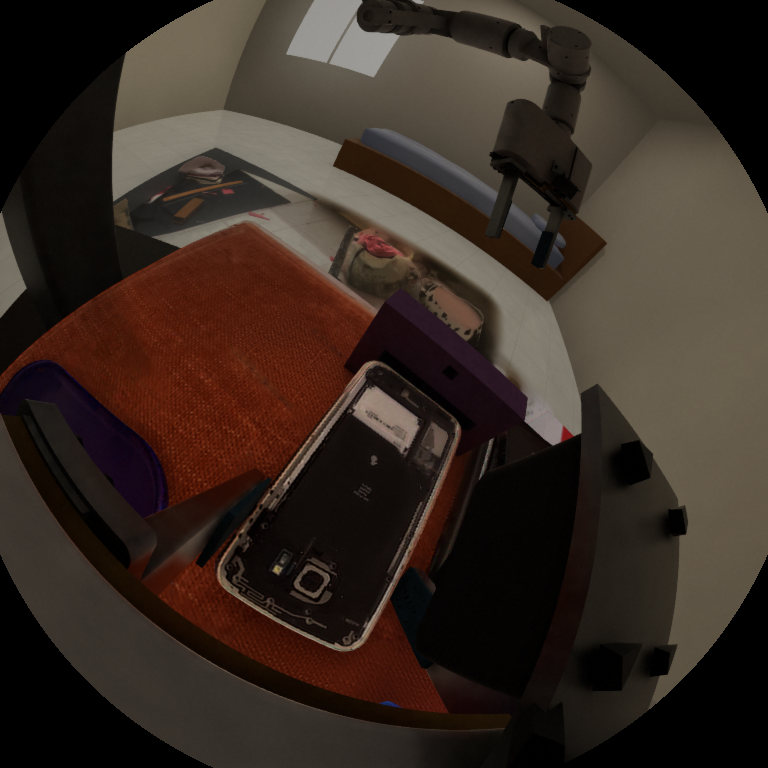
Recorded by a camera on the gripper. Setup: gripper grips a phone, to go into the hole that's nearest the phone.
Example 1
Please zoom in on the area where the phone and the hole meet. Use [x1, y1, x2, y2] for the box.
[130, 280, 600, 750]
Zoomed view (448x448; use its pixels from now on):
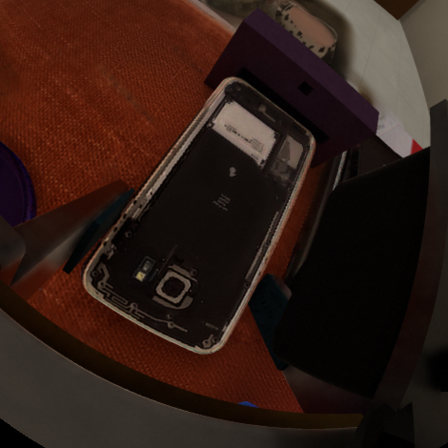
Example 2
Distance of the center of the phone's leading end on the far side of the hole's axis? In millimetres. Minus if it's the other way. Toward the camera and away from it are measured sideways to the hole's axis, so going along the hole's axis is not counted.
+1.8
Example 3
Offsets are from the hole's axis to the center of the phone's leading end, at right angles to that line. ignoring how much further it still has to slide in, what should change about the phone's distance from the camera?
make it closer
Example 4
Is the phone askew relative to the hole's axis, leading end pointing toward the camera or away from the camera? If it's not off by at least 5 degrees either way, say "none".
none
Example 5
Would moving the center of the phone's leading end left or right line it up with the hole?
Right
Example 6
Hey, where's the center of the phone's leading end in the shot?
[274, 108]
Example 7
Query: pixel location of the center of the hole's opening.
[284, 107]
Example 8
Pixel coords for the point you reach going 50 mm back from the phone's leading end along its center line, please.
[239, 170]
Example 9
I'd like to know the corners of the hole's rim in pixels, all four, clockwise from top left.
[242, 65], [331, 138], [320, 144], [235, 75]
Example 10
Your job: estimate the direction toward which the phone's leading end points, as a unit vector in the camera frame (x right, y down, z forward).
[0.44, -0.64, 0.63]
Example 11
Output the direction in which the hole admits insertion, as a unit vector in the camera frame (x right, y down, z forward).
[0.44, -0.60, 0.67]
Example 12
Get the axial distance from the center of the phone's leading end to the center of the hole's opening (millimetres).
3.1 mm
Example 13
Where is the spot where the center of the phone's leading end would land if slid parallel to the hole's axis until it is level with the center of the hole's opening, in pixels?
[276, 105]
